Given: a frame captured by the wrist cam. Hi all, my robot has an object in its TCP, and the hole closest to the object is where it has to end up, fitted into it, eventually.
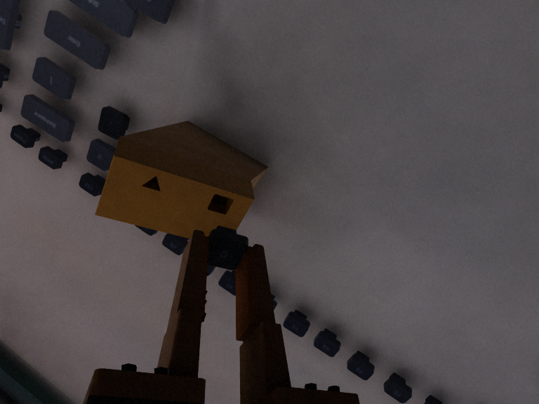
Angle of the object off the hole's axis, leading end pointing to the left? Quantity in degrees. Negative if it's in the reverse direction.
-0.5

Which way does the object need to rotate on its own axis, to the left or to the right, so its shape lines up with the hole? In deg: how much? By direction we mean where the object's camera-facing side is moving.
1.2° right

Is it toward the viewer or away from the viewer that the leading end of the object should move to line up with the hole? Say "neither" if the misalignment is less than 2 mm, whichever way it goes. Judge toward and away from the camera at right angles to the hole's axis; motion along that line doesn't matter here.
neither

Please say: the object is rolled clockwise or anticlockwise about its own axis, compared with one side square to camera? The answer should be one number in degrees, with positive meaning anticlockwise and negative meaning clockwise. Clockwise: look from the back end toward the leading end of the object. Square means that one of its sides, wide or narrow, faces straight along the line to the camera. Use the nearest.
-24.9
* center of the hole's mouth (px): (220, 204)
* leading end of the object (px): (223, 235)
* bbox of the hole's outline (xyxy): [206, 193, 234, 214]
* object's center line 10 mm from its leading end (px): (224, 251)
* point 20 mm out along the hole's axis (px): (222, 233)
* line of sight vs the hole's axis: 38.2°
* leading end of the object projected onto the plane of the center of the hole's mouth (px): (221, 205)
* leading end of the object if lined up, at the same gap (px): (222, 234)
